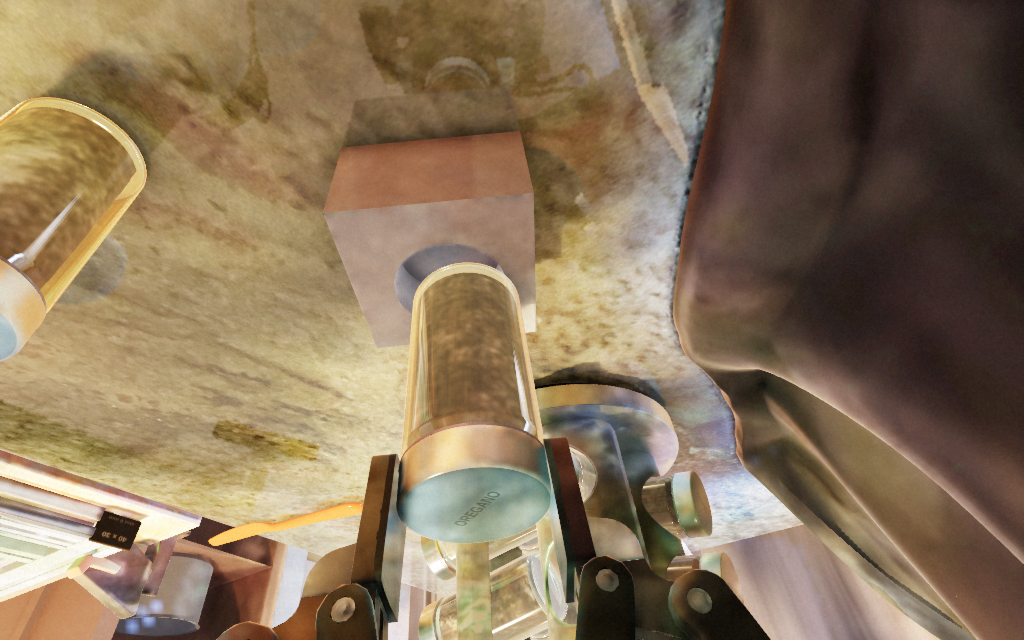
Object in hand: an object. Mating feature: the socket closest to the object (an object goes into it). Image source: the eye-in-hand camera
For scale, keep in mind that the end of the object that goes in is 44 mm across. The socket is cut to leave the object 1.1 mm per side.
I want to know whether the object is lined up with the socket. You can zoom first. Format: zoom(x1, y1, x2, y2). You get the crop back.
zoom(220, 160, 700, 640)
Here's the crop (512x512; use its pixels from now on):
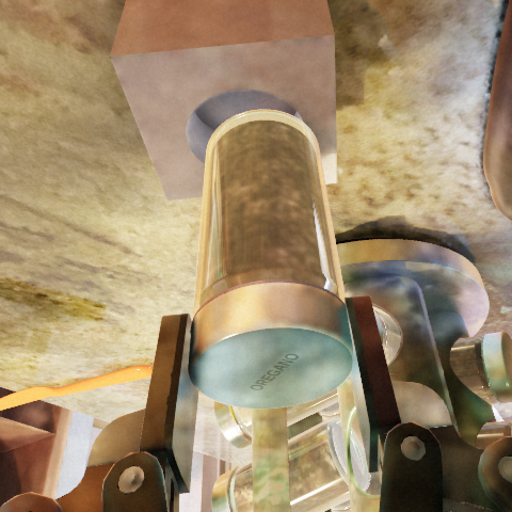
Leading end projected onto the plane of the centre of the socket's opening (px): (262, 144)
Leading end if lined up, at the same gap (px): (246, 143)
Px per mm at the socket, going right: 2.6
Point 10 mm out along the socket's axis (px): (246, 154)
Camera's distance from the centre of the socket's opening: 20.6 cm
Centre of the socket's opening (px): (246, 136)
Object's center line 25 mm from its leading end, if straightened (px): (265, 200)
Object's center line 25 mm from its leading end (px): (265, 196)
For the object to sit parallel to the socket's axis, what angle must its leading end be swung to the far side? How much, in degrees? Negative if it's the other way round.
-6
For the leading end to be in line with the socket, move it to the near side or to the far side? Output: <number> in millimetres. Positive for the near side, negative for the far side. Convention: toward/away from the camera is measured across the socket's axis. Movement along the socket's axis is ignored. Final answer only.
+4.8
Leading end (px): (263, 152)
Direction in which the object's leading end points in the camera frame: [-0.10, -0.66, 0.75]
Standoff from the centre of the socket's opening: 4.2 mm
